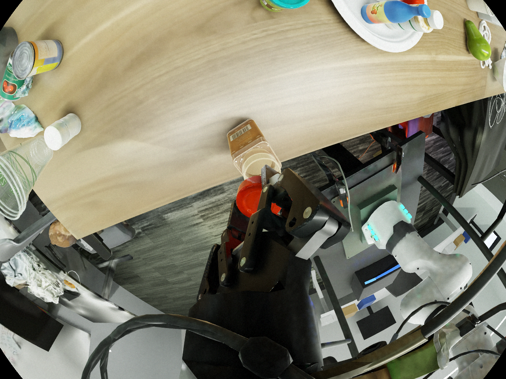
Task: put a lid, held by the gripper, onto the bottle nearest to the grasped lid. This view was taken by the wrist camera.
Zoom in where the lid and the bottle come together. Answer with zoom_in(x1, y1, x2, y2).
zoom_in(200, 130, 310, 240)
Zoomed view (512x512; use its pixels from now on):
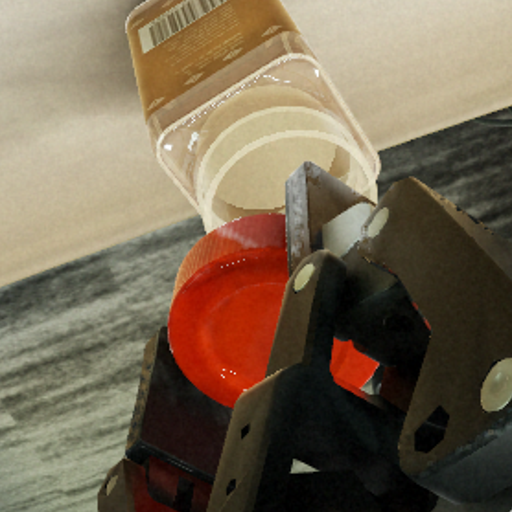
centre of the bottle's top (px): [292, 208]
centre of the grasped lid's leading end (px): [278, 299]
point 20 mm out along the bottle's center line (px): [314, 262]
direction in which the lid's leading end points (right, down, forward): [0.06, -0.57, 0.82]
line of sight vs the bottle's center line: 34.5°
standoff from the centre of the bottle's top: 7.6 mm
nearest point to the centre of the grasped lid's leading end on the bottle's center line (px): [300, 227]
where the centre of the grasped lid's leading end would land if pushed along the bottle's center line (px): [271, 278]
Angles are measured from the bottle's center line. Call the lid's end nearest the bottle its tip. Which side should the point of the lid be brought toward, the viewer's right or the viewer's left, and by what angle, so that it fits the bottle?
The viewer's left, 12.4°
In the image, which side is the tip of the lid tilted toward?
Right
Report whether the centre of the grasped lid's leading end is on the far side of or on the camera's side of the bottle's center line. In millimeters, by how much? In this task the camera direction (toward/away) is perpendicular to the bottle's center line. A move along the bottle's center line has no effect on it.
15.6 mm to the far side
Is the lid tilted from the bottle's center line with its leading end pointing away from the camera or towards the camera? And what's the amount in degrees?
5.6° away
